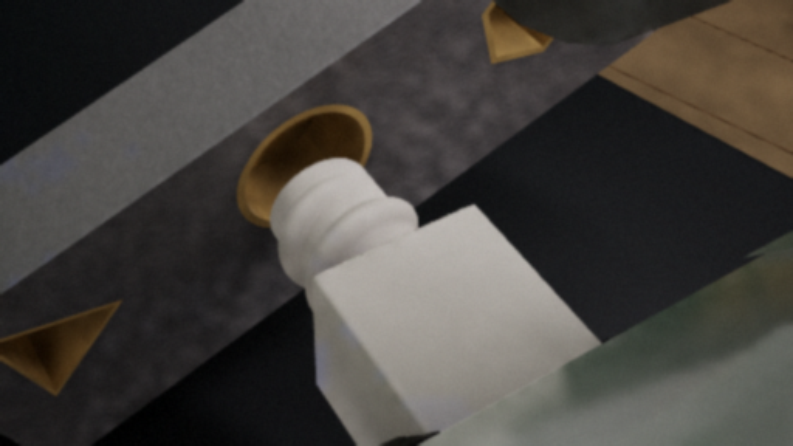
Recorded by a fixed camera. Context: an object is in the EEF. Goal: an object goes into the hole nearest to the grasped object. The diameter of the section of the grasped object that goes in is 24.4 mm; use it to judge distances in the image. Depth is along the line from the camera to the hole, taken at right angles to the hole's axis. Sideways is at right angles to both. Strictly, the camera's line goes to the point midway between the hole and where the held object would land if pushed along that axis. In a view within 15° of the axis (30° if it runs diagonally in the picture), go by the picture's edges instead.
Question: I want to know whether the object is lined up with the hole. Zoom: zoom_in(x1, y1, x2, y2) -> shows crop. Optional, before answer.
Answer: zoom_in(160, 26, 580, 446)
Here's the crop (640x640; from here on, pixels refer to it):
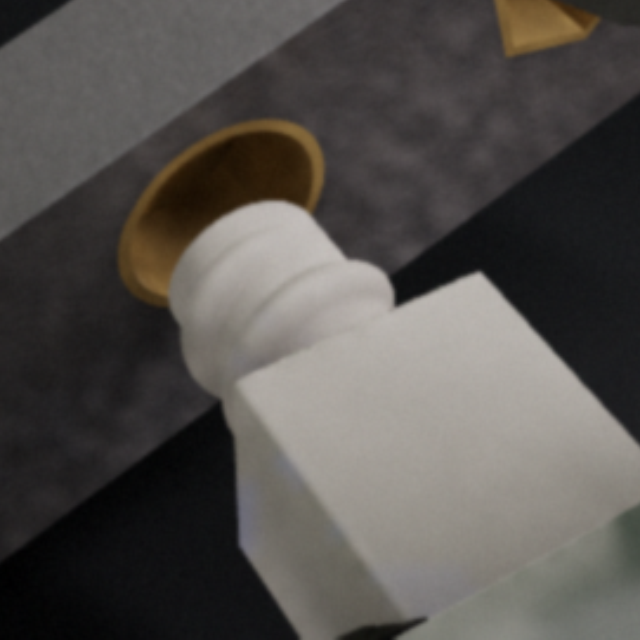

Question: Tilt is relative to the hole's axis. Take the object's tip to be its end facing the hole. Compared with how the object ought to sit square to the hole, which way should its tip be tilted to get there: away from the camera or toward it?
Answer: Toward it

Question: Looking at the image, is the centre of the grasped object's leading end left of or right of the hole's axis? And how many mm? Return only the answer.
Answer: left, 2 mm

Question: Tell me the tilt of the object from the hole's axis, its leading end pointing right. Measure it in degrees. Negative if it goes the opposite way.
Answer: 1

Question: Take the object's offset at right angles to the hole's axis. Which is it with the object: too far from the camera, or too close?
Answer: Too close to the camera, 3 mm.

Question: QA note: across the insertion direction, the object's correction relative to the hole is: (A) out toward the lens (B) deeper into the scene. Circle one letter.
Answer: B
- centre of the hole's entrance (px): (224, 217)
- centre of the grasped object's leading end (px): (241, 265)
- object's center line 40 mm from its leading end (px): (430, 509)
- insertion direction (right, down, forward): [-0.57, -0.65, 0.51]
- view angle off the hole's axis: 54°
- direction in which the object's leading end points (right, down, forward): [-0.53, -0.64, 0.55]
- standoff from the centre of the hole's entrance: 9 mm
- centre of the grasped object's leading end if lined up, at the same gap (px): (264, 265)
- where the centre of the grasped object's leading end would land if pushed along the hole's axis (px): (201, 216)
